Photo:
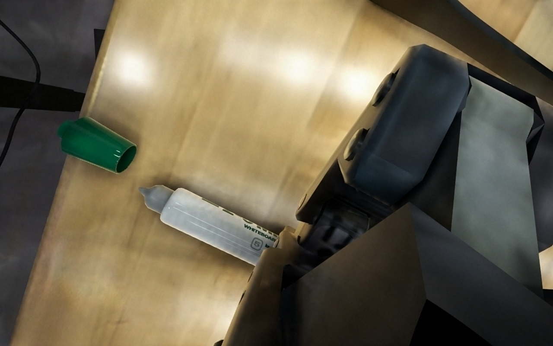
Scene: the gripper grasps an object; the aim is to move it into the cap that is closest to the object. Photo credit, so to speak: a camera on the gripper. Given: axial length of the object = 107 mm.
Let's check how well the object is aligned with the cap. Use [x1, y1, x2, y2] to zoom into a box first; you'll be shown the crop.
[60, 100, 260, 300]
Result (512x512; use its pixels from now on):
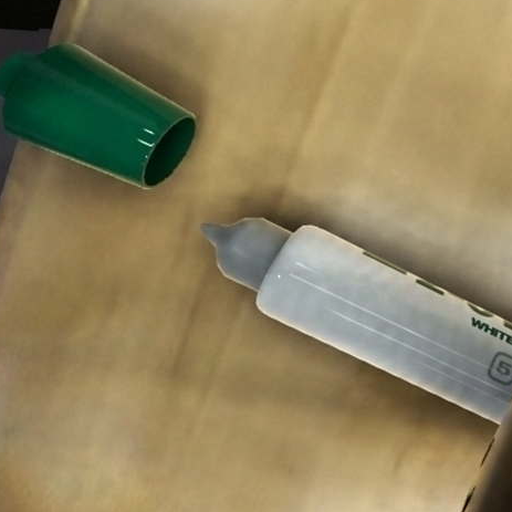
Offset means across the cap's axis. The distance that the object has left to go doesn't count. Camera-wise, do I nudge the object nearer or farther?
nearer
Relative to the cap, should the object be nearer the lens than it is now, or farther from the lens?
Nearer
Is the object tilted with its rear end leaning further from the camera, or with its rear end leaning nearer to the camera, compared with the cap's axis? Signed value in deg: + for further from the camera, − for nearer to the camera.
-1
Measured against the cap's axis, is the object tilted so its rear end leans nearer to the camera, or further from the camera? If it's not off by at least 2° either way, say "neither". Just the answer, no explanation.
neither
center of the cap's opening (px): [170, 151]
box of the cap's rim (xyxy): [143, 117, 195, 186]
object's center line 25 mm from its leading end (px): [331, 288]
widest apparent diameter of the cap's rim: 80 px
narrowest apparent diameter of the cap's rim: 29 px
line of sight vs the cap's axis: 71°
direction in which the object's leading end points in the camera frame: [-0.87, -0.47, -0.15]
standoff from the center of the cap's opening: 10 mm
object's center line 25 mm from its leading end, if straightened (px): [331, 288]
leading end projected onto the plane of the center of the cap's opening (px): [144, 199]
